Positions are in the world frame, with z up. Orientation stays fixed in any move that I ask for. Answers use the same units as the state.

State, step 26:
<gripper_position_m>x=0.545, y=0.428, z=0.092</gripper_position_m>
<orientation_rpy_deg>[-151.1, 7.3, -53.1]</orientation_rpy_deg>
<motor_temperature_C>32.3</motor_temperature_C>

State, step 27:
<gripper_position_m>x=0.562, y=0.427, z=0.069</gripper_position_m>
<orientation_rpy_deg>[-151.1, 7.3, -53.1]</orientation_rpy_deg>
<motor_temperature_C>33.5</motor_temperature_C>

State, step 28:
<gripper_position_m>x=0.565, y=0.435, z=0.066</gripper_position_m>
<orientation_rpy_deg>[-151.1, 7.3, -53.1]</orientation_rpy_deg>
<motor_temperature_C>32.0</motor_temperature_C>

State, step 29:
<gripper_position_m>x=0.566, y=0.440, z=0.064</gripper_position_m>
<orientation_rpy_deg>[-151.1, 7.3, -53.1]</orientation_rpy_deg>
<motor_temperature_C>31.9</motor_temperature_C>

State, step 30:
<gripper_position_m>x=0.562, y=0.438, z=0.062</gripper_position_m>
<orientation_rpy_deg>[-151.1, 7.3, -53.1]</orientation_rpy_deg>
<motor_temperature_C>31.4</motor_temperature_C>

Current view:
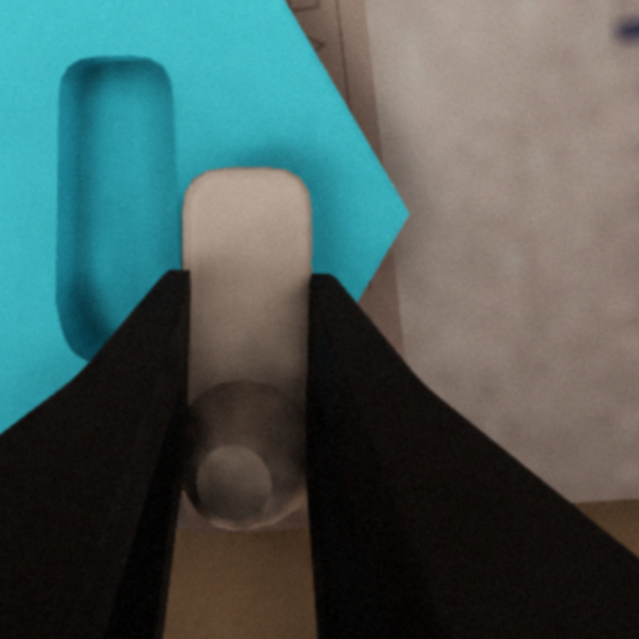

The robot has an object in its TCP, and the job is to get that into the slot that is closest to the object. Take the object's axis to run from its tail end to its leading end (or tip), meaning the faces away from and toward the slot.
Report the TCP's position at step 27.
x=0.562, y=0.427, z=0.069

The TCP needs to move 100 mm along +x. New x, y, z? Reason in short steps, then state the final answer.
Now at x=0.562, y=0.438, z=0.062
Move by x=0.100, y=0.000, z=0.000
x: 0.562 + 0.100 = 0.662
y: 0.438 + 0.000 = 0.438
z: 0.062 + 0.000 = 0.062
So: x=0.662, y=0.438, z=0.062
